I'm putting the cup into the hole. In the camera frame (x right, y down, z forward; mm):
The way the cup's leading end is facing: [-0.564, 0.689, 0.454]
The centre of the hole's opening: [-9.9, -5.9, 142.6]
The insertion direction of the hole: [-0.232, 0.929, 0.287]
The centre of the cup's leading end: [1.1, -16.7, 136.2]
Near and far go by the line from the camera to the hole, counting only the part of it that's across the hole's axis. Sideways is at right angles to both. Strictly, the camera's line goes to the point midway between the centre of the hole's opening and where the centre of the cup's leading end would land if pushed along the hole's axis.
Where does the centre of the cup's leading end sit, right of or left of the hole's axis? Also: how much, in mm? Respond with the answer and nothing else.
8 mm right
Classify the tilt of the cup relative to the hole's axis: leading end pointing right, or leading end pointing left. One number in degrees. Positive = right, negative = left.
-21.7
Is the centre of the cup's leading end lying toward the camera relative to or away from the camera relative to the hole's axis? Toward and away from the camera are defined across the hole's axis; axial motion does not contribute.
toward
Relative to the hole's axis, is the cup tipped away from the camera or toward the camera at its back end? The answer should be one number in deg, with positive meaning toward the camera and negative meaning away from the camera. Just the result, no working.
13.9
